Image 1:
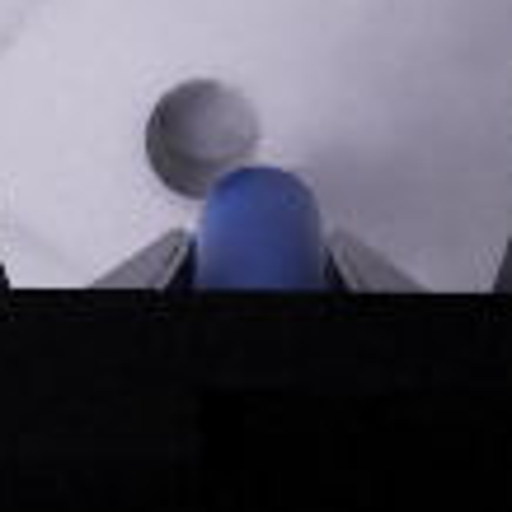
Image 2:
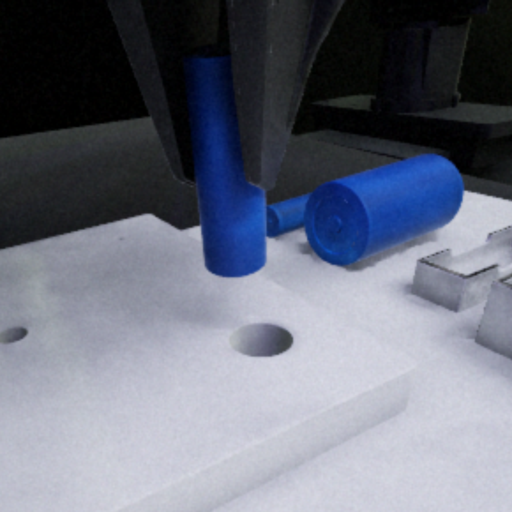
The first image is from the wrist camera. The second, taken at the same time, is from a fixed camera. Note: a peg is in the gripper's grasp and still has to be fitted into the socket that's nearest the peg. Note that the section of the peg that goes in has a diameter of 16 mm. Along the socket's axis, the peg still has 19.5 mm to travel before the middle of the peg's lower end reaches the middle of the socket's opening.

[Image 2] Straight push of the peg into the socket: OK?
No. Tilt the peg's back end 2 degrees right and 5 degrees farther from the camera, pivoting on its leading end. Move the peg 7 mm right and 6 mm closer to the camera. Then push it straight in.
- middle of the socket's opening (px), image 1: (205, 140)
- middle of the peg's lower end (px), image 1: (259, 229)
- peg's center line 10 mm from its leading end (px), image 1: (258, 259)
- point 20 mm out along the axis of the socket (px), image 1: (195, 202)
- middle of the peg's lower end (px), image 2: (235, 262)
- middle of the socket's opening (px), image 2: (260, 338)
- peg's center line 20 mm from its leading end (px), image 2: (230, 187)
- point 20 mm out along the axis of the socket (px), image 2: (261, 270)
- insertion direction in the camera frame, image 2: [0.08, 0.84, 0.53]
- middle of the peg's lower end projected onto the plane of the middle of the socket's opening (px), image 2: (236, 326)
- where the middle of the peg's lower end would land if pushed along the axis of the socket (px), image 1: (262, 165)
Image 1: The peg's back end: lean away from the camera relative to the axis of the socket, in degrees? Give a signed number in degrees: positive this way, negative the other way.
-6
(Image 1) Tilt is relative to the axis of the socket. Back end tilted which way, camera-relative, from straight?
Toward the camera.
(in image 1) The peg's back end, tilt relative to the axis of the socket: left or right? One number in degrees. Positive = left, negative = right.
0
